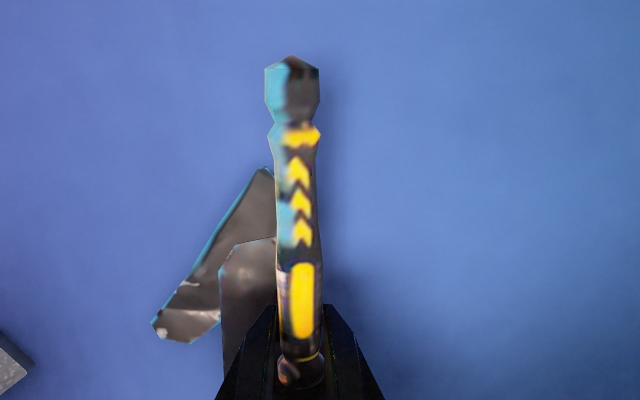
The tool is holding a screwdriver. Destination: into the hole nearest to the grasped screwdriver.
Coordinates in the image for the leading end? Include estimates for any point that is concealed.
[301, 374]
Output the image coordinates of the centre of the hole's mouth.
[301, 382]
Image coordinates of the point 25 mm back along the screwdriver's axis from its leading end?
[299, 327]
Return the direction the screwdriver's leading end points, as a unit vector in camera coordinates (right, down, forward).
[0.00, 0.91, 0.42]
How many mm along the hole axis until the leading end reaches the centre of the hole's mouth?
1.2 mm
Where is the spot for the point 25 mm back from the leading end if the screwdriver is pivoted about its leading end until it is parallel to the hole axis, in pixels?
[298, 329]
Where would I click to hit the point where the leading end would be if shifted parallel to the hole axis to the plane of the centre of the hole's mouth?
[301, 376]
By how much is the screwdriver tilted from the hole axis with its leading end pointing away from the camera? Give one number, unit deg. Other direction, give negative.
-2
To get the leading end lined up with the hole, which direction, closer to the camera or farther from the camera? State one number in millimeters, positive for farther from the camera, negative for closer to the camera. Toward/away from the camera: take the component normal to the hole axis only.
-2.8
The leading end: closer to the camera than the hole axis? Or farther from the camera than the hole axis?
farther
